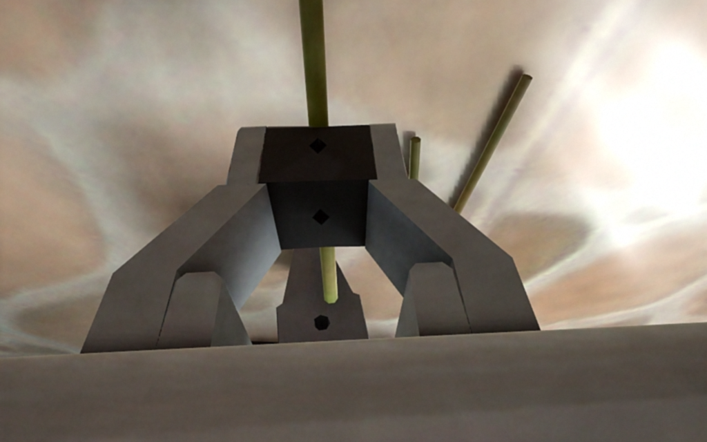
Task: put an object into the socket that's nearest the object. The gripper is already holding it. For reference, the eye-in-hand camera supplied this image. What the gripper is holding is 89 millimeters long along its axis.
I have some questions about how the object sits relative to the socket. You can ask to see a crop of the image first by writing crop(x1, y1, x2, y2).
crop(260, 210, 390, 340)
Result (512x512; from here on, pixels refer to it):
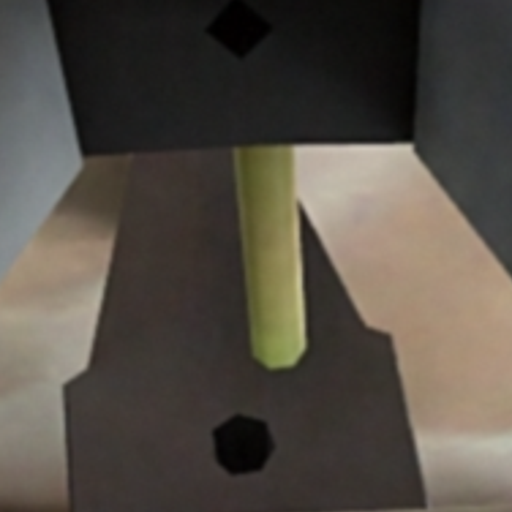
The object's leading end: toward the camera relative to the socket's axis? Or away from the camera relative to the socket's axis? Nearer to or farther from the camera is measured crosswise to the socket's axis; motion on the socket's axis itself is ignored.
away
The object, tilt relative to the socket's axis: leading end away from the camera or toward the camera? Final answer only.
toward
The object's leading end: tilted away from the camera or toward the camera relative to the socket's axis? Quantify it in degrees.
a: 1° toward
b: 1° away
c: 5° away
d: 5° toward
d
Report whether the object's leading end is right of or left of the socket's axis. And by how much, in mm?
3.3 mm right
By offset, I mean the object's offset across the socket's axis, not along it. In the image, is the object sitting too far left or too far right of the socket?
Right
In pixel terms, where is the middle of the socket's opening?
(242,444)
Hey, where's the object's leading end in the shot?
(278,346)
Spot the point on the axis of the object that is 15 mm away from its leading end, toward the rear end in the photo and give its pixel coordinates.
(270,219)
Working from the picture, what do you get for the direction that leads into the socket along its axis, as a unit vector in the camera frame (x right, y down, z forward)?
[-0.02, 0.65, 0.76]
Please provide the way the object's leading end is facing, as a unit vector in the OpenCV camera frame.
[0.00, 0.71, 0.71]
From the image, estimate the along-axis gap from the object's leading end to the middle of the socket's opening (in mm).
9.6
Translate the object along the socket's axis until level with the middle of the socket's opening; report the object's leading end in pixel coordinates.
(281,408)
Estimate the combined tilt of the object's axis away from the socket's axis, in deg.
5
